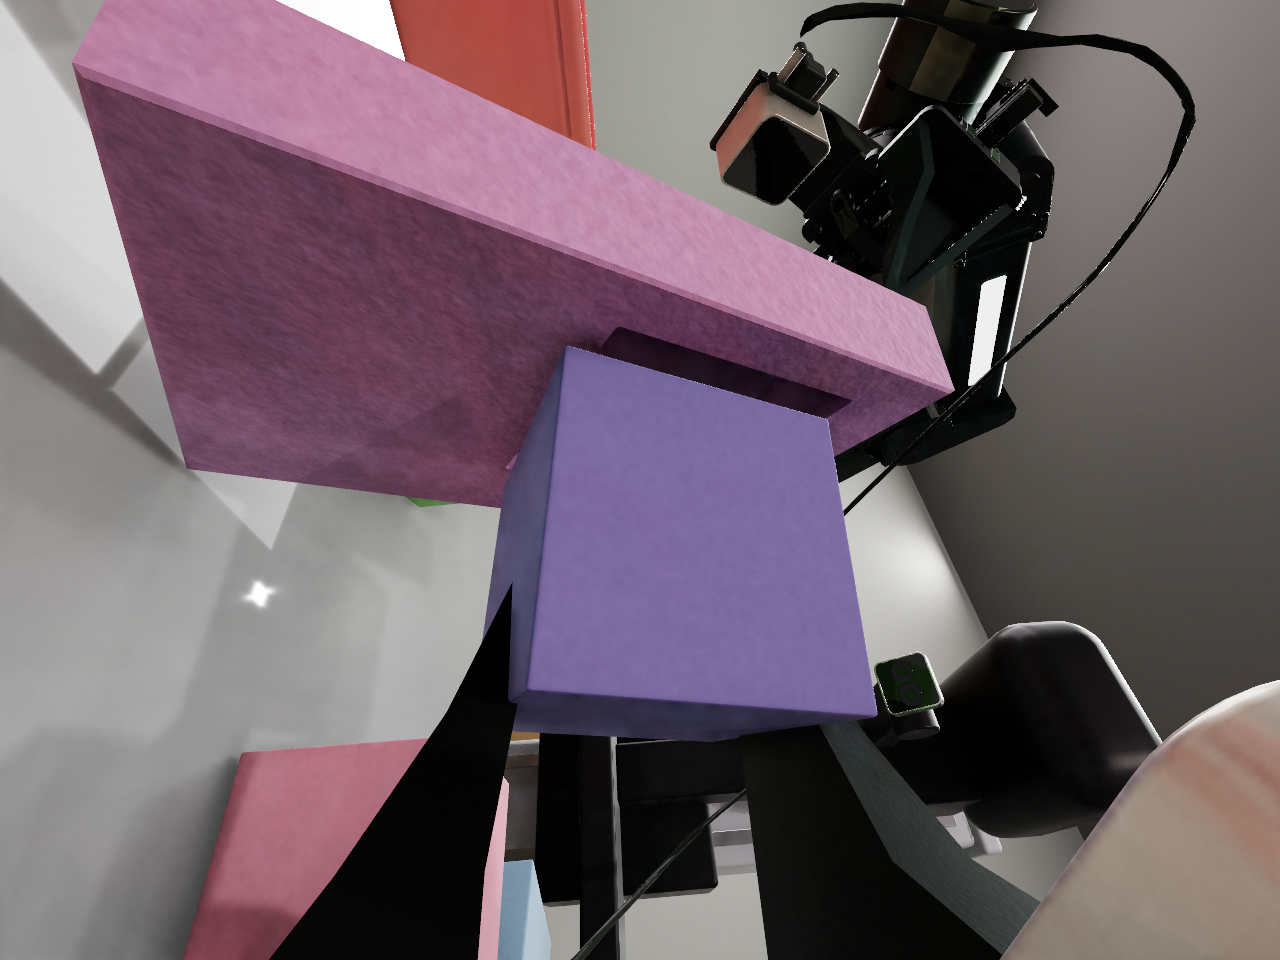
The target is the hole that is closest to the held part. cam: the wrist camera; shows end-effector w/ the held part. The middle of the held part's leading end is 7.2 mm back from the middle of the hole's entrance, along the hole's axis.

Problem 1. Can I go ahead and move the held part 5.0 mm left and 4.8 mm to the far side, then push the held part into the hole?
Not yet. That move goes the wrong way. Swing the held part's back end 5° right and 5° to the far side, pivoting on its leading end. Roll it 8° clockwise, as seen from its back end. Shift the held part 5.0 mm right and 4.8 mm to the far side. Then push it straight in.
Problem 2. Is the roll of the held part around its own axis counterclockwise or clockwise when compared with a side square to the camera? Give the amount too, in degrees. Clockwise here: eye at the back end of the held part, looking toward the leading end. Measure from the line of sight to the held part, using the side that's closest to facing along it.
23° clockwise
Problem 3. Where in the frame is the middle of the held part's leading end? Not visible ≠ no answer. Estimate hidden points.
[652, 456]
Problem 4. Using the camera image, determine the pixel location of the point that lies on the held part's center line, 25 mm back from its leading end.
[651, 553]
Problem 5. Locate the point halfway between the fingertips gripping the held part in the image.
[638, 585]
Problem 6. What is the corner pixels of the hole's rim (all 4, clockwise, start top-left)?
[617, 325], [858, 401], [700, 499], [505, 468]
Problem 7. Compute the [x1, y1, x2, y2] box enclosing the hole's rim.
[505, 325, 858, 499]
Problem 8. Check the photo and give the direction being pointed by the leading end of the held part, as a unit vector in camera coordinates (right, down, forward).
[0.02, -0.87, 0.48]
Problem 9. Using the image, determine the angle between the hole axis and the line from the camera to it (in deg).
62
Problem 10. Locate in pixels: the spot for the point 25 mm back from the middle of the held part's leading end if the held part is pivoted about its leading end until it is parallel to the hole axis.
[661, 556]
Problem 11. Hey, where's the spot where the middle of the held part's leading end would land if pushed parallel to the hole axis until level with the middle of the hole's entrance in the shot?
[649, 430]
